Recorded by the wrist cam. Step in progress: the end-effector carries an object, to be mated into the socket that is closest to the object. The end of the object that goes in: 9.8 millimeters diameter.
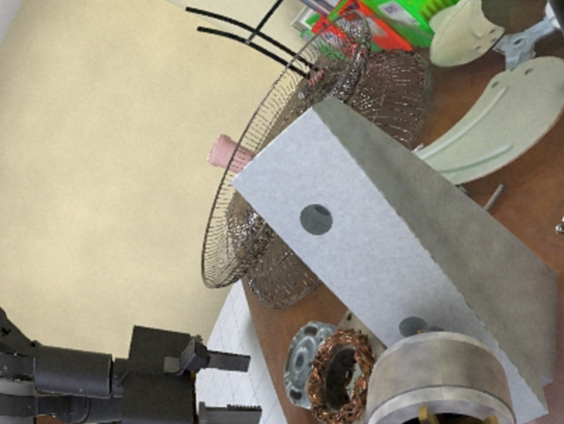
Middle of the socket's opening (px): (413,328)
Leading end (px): (434,335)
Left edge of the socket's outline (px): (398,327)
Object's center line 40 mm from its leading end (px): (439,407)
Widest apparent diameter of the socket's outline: 30 px
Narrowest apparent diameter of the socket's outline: 23 px
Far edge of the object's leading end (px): (434,343)
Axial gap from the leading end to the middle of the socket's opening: 2.5 mm
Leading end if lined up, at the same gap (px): (413,331)
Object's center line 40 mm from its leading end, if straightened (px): (435,407)
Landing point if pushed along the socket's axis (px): (434,331)
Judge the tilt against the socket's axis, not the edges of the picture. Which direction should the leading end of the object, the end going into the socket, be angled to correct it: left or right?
right
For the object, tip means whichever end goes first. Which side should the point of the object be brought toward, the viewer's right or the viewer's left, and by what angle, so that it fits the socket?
The viewer's right, 2°
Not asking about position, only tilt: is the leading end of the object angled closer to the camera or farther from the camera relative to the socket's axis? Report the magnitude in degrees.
0°
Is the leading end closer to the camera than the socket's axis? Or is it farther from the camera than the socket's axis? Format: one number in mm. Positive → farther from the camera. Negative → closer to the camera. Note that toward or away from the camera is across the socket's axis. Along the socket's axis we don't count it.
1.5
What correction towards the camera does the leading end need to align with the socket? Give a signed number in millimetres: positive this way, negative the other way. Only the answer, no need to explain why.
1.5
